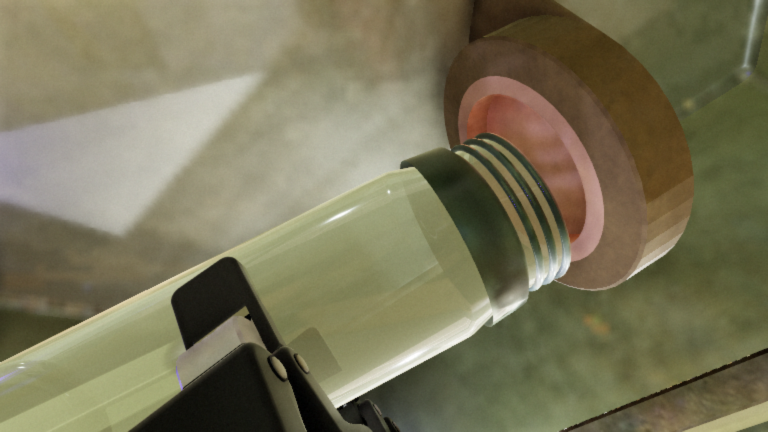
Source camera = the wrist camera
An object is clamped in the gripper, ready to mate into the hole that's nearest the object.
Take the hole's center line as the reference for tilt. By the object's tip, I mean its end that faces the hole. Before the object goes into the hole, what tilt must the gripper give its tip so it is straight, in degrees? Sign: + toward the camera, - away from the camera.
-5°
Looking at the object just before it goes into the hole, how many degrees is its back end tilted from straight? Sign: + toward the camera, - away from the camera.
-5°
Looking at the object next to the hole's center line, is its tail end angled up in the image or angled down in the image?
up
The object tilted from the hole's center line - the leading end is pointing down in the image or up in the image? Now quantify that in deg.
down, 3 deg
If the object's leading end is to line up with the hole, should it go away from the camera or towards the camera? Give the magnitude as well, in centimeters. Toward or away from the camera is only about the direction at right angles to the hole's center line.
towards, 0.28 cm
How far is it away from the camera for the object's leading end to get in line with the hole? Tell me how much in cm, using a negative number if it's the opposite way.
-0.28
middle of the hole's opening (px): (516,174)
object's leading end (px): (514,205)
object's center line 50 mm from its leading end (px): (400,263)
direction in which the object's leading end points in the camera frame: [0.89, -0.45, 0.07]
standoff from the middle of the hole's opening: 0.60 cm
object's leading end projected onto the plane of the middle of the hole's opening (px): (527,198)
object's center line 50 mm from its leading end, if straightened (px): (404,268)
